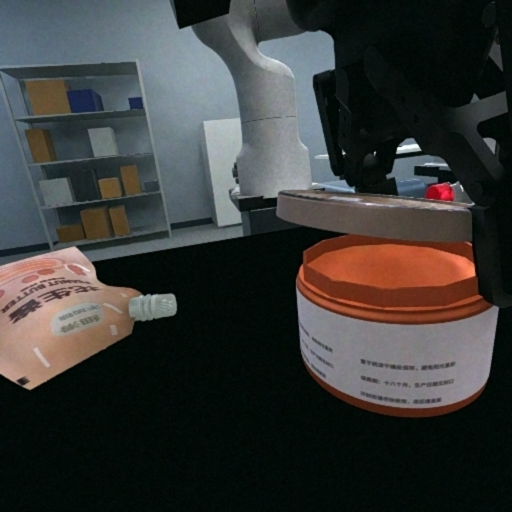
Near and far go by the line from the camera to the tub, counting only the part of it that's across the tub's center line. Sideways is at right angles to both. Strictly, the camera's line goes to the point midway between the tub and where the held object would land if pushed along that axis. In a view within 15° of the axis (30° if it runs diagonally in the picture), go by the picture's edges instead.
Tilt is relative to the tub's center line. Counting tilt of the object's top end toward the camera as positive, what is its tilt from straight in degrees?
-7°
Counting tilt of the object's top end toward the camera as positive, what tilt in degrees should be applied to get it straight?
7°
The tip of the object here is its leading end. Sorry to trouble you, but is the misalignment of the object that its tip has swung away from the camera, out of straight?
No
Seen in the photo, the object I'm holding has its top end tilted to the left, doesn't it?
No
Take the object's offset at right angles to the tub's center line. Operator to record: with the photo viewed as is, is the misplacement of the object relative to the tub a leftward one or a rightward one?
Leftward
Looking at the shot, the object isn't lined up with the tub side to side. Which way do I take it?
Right
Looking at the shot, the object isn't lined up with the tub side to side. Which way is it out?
Left
